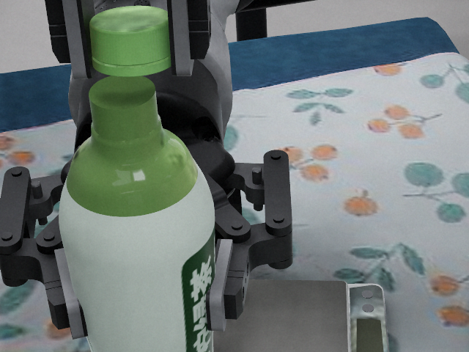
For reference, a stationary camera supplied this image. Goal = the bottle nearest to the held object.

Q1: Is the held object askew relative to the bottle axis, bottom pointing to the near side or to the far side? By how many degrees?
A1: Near side, 10°
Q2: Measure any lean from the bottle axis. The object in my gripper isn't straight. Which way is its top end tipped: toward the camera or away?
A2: Away from the camera.
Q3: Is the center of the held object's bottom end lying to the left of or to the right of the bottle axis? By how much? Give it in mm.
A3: Right, 5.9 mm
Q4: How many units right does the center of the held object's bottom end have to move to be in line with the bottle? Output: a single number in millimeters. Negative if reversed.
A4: -5.9
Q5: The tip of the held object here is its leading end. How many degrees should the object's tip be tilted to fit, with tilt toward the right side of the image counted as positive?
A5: 2°
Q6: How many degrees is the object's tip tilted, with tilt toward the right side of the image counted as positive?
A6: -2°
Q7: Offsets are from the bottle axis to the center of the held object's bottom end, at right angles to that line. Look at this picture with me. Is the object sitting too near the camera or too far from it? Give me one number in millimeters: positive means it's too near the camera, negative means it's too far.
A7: +7.1 mm
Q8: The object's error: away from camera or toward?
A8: Toward the camera.
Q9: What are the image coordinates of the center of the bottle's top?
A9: (122, 91)
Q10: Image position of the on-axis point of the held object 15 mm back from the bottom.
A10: (131, 22)
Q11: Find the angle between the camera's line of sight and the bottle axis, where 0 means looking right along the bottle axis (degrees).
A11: 58°
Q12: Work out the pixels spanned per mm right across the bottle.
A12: 2.7
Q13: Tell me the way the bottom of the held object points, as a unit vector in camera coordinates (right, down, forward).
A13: [0.04, 0.89, 0.44]
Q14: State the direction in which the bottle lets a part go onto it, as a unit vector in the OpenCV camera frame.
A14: [0.05, 0.80, 0.60]
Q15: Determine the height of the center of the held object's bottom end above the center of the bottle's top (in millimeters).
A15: 16.2 mm
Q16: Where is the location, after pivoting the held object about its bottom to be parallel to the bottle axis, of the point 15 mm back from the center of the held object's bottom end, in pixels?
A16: (130, 25)
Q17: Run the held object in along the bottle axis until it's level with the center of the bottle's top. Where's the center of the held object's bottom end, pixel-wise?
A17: (138, 99)
